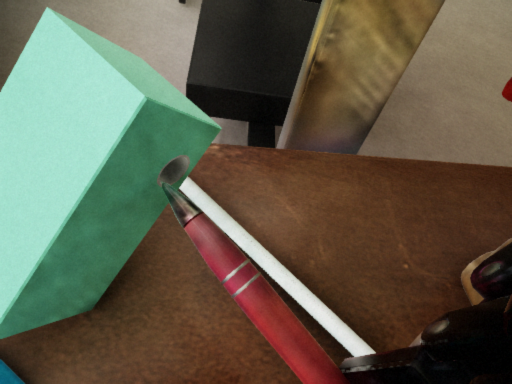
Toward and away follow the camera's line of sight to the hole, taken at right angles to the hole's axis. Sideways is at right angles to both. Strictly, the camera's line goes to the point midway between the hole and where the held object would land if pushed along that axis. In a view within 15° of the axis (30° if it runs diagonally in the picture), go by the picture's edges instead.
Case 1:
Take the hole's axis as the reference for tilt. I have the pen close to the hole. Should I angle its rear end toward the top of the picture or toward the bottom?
Top
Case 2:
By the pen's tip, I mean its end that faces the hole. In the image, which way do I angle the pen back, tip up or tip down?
Tip down
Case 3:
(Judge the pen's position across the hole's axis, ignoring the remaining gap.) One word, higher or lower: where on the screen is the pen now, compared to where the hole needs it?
lower
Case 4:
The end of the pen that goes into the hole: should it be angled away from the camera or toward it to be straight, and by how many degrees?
Away from the camera, 11°
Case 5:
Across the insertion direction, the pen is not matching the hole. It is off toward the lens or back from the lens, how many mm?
Toward the lens, 5.6 mm.
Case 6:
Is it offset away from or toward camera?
Toward
